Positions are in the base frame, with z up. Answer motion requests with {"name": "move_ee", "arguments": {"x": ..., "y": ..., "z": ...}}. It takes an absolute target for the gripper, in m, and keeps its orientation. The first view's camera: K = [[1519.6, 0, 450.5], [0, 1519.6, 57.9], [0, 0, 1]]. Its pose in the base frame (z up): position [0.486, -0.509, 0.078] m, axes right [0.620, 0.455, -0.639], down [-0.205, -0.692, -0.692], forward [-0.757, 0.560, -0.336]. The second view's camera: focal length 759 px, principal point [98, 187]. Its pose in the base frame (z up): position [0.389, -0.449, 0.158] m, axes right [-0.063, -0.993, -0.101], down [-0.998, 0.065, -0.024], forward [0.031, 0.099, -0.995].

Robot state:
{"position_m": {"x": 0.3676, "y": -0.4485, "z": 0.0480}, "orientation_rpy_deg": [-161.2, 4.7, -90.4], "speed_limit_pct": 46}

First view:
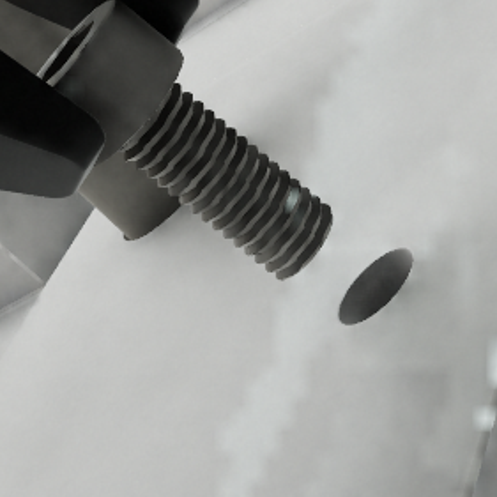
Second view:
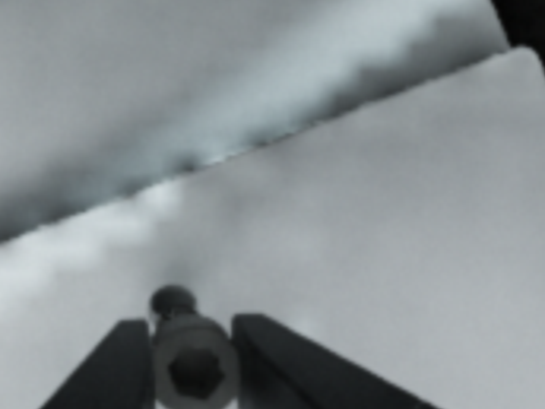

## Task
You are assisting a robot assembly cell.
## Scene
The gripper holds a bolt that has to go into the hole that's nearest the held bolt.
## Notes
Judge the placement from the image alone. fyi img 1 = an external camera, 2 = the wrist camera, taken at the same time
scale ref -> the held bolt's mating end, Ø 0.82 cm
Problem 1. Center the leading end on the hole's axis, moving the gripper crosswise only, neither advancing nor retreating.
{"name": "move_ee", "arguments": {"x": 0.3696, "y": -0.4476, "z": 0.0480}}
